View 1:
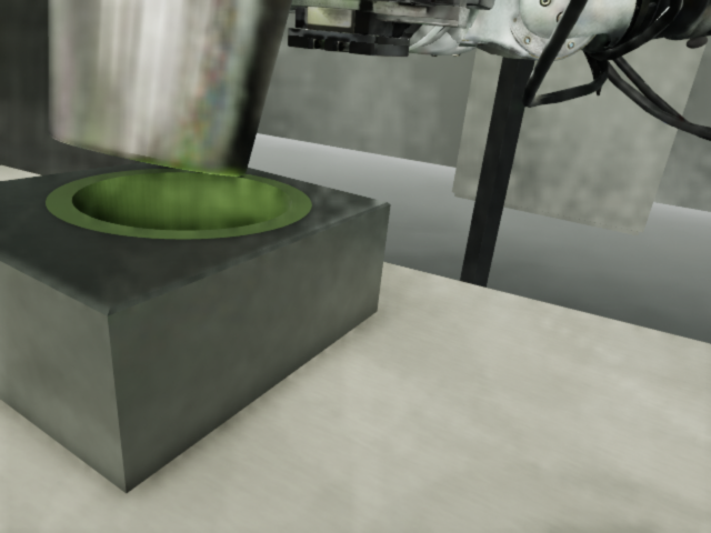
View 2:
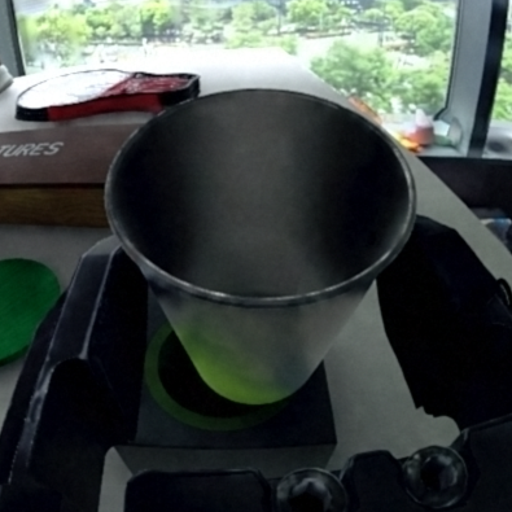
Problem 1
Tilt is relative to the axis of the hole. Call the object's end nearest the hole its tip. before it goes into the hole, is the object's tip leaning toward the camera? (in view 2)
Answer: no

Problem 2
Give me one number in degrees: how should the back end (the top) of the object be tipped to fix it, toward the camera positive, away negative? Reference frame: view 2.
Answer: -13.1°

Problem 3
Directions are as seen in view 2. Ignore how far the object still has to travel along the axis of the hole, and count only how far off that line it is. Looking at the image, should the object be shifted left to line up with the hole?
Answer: Yes

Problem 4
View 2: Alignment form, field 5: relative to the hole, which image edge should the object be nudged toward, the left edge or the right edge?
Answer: Left edge

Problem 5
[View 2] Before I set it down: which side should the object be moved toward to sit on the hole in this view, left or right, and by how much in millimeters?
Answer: Left, 11.5 millimeters
